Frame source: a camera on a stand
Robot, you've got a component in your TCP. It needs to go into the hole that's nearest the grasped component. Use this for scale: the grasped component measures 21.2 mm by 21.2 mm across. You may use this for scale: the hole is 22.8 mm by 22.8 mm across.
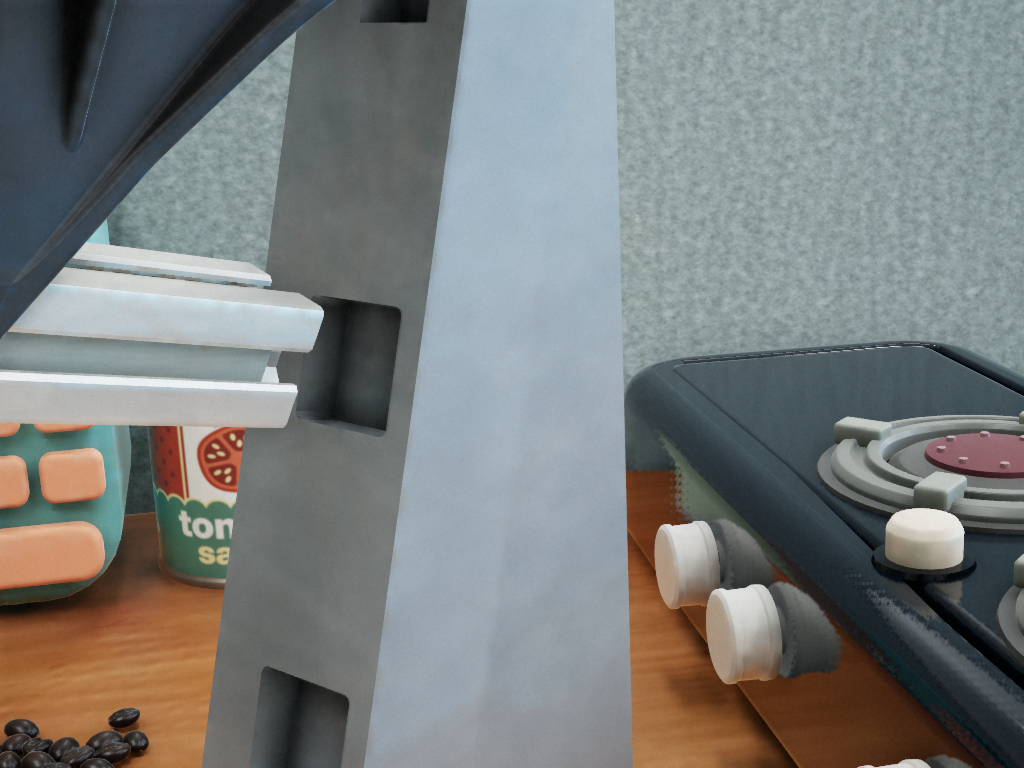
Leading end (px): (264, 344)
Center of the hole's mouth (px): (347, 364)
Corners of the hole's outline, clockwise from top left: (311, 293), (402, 307), (384, 438), (294, 418)
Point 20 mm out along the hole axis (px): (262, 358)
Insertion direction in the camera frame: [0.62, 0.04, 0.78]
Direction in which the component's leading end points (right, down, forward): [0.62, 0.04, 0.78]
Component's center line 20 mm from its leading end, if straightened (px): (166, 336)
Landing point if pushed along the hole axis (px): (368, 353)

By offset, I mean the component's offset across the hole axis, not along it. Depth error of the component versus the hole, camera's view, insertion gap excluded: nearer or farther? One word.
nearer

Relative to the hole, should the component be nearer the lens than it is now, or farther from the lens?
Farther

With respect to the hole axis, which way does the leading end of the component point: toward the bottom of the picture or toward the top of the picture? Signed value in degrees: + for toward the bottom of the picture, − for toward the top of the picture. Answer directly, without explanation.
0

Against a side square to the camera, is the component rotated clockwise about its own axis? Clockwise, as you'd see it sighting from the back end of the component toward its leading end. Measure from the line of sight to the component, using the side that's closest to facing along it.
Yes

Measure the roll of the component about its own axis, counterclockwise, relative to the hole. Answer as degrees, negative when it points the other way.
-16
